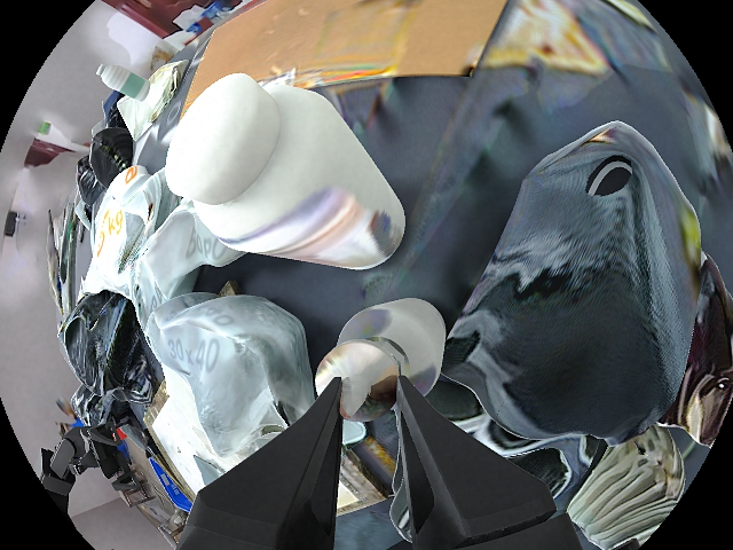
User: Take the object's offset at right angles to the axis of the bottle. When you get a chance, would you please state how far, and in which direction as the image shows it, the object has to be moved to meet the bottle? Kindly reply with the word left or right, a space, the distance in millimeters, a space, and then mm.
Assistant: right 3.9 mm
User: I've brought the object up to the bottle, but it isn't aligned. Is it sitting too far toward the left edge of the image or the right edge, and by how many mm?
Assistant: The left edge, 3.9 mm
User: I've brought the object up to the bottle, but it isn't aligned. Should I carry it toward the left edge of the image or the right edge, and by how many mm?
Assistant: The right edge, 3.9 mm
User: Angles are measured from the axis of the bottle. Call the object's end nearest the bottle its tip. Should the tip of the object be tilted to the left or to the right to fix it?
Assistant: The tip should be tilted to the right.
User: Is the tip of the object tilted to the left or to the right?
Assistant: The tip is tilted to the left.
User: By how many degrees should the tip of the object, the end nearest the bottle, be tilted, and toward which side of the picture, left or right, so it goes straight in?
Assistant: 13° to the right
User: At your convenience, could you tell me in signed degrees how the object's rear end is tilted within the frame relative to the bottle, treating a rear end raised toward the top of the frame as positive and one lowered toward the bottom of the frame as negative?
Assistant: +2°
